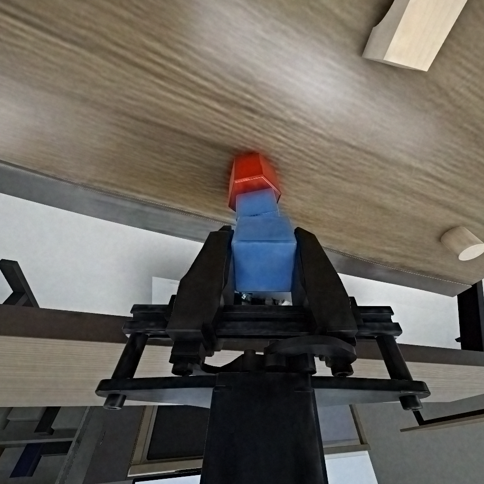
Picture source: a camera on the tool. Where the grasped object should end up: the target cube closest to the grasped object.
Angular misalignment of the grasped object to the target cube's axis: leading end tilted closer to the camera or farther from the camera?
Farther

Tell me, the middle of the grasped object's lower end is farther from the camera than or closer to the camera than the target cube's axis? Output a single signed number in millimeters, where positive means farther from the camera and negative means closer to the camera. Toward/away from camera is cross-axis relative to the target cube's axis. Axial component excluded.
-8

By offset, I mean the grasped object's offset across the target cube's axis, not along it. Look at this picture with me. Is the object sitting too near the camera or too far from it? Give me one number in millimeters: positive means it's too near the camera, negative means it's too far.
+8 mm

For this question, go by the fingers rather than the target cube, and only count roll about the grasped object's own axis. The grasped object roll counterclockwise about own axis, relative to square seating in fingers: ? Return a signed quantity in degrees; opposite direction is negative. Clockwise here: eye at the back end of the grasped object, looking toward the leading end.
0.3

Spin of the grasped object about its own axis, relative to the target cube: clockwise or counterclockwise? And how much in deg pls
11.1° clockwise

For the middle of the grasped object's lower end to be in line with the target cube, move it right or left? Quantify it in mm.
1 mm left

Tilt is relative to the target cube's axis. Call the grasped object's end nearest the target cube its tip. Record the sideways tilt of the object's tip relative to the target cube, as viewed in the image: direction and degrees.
Right, 2.7°

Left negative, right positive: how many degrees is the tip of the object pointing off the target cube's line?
2.7°
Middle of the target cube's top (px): (260,231)
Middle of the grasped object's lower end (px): (263,239)
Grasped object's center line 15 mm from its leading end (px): (263,252)
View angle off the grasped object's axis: 28.3°
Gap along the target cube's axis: 16 mm
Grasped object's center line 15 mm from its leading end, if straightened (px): (265,258)
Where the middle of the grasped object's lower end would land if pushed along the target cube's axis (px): (260,222)
